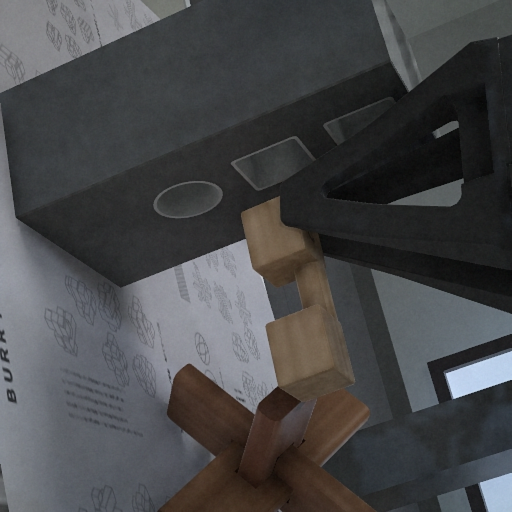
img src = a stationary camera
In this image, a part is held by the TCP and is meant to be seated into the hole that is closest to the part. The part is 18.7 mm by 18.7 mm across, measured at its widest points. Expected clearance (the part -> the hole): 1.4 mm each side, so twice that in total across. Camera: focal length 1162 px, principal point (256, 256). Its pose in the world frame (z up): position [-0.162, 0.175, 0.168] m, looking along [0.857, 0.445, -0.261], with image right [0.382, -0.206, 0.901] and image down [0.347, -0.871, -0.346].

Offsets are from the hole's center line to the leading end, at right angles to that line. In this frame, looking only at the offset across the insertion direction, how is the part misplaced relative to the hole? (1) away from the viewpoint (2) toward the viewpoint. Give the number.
1
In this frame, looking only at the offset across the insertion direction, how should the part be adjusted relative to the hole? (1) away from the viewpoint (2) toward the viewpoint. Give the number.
2
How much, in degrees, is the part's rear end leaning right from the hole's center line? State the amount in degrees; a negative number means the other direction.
-1
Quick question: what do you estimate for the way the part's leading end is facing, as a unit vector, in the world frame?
[0.03, 1.00, 0.01]
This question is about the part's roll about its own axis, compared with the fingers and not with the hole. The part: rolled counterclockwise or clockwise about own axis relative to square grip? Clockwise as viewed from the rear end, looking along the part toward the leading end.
counterclockwise
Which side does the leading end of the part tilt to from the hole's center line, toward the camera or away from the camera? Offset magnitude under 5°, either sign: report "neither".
neither
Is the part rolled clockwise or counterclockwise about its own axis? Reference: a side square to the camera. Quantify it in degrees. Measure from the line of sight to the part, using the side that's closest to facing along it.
counterclockwise, 18°
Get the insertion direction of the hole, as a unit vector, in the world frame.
[0.00, 1.00, 0.00]
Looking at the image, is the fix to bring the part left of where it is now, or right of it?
The fix is to bring it right.
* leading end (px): (276, 212)
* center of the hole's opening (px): (276, 164)
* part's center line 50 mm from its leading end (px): (309, 350)
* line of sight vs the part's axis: 60°
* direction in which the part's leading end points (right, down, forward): [-0.19, -0.86, 0.47]
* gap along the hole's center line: 14.7 mm
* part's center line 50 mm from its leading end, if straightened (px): (311, 351)
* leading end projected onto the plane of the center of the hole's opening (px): (267, 174)
